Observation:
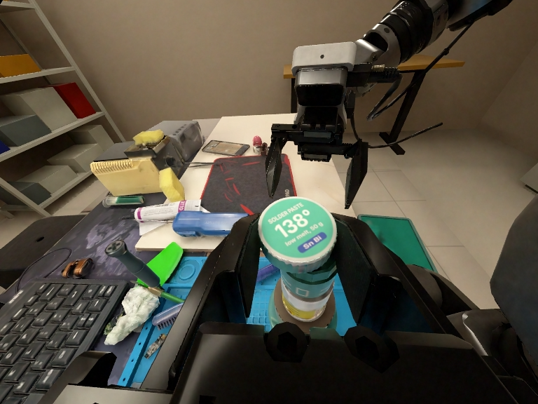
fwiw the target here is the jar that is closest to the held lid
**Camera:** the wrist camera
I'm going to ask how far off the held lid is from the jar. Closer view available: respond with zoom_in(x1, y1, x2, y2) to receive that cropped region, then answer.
zoom_in(270, 170, 410, 310)
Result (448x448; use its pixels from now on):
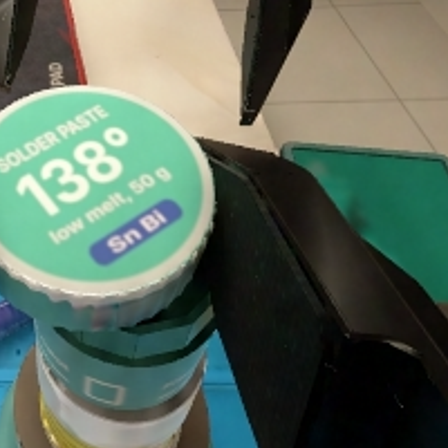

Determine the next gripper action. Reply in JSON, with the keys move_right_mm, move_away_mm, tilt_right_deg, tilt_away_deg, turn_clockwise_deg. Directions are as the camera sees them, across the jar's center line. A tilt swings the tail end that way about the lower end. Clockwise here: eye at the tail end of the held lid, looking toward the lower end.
{"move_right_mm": 8.1, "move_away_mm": 0.3, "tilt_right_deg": -1, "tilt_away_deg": 5, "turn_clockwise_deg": 0}
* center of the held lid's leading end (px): (82, 216)
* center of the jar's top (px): (129, 240)
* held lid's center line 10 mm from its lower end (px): (85, 182)
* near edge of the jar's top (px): (122, 333)
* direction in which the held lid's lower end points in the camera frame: [0.07, 0.66, 0.74]
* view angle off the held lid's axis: 30.6 deg
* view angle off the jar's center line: 33.6 deg
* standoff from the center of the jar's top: 5.4 mm
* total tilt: 4.7 deg
